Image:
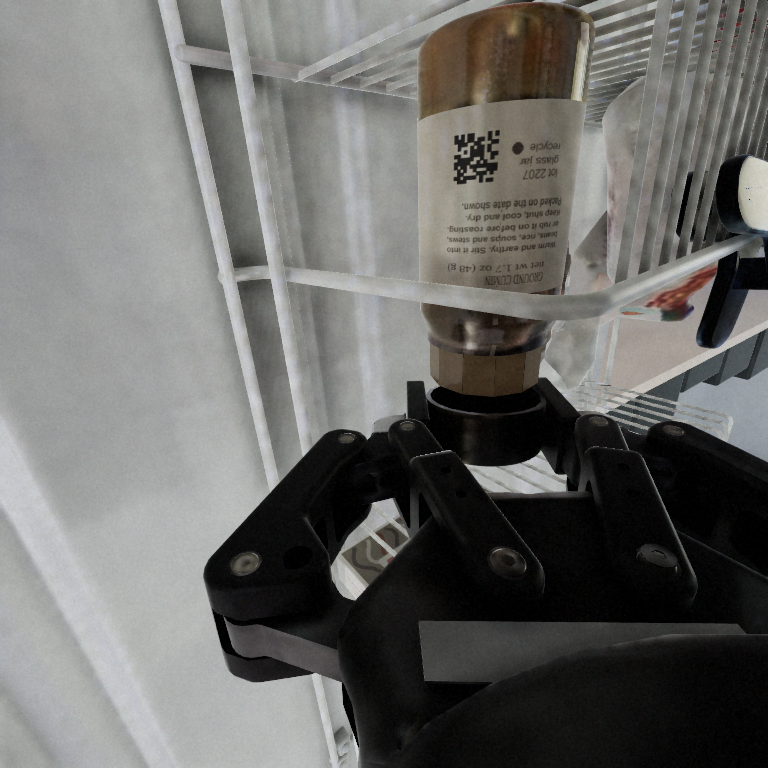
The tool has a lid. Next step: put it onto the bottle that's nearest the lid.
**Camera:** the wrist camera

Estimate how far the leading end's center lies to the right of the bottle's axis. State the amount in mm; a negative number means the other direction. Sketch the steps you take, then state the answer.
Leading end at (483, 395), bottle at (483, 373)
Gap along the axis ≈ 8.8 mm
Pushed straight on, it lands at (484, 373)
Its miss has a component of 1.5 px to the right
Scale that way ≈ 2.8 px/mm
Offset = 1.5 / 2.8 = 0.5 mm
So: 0.5
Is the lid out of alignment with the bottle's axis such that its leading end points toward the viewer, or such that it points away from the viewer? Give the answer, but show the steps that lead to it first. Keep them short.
Leading end at (483, 395)
10 mm back along its center line: (482, 420)
If it were straight, that would be at (482, 418)
The difference has a component of 1.9 px toward the viewer
At about 1.27 px/mm, that's 1.9 / 1.27 = 1.5 mm
Its back end leans asin(1.5 / 10) = 9° that way, so its leading end points away from the viewer
So: away
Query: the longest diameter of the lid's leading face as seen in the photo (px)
121
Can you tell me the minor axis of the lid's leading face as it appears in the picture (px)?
36
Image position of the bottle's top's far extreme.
(484, 355)
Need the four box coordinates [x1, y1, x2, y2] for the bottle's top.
[431, 355, 538, 396]
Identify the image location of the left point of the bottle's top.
(431, 371)
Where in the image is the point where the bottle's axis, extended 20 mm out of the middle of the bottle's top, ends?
(481, 420)
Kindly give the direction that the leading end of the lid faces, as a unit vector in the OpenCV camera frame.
[-0.03, -0.96, -0.27]
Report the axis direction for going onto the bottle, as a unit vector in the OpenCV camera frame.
[-0.06, -0.91, -0.41]
